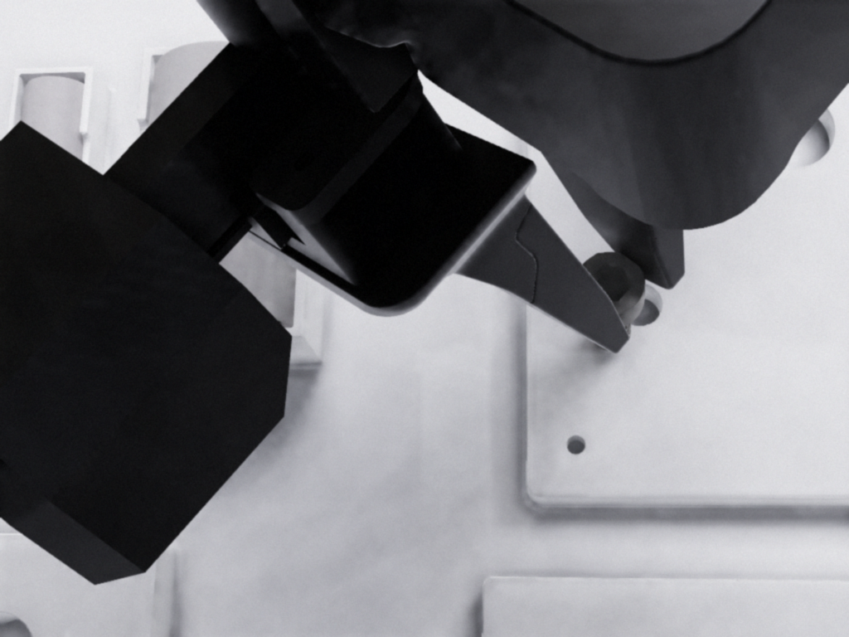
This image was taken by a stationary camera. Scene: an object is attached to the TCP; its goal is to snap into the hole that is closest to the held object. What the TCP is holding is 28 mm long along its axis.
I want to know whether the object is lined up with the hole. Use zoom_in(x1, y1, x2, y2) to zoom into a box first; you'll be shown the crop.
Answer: zoom_in(540, 240, 700, 400)
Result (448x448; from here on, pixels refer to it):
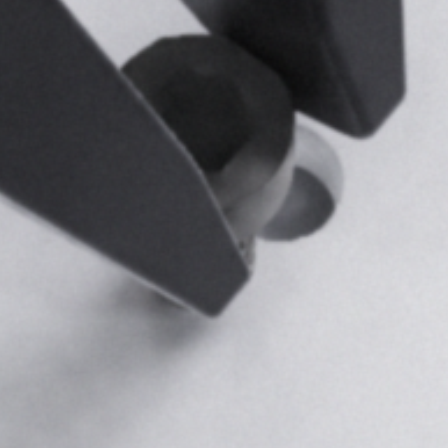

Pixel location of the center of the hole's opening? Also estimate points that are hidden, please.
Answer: [280, 181]

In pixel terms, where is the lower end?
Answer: [198, 259]

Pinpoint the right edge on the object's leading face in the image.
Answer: [255, 262]

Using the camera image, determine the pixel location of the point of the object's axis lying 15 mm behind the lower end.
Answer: [197, 189]

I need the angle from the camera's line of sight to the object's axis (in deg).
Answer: 18.4

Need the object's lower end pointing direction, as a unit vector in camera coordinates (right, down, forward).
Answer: [0.13, 0.33, 0.94]

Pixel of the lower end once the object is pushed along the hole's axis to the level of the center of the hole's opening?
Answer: [197, 268]

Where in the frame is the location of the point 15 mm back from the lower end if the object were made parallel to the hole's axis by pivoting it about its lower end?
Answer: [199, 196]

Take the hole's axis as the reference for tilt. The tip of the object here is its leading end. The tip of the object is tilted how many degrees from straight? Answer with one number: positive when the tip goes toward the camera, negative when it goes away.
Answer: +1.9°

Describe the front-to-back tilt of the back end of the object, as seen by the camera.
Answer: Leaning away from the camera

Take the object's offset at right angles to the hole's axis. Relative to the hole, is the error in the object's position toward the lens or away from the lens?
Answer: Toward the lens

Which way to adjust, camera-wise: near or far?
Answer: Far.

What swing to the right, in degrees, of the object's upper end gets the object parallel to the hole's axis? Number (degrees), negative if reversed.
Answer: +0.6

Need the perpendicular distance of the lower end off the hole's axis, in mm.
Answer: 8.8

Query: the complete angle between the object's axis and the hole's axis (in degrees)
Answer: 2.0
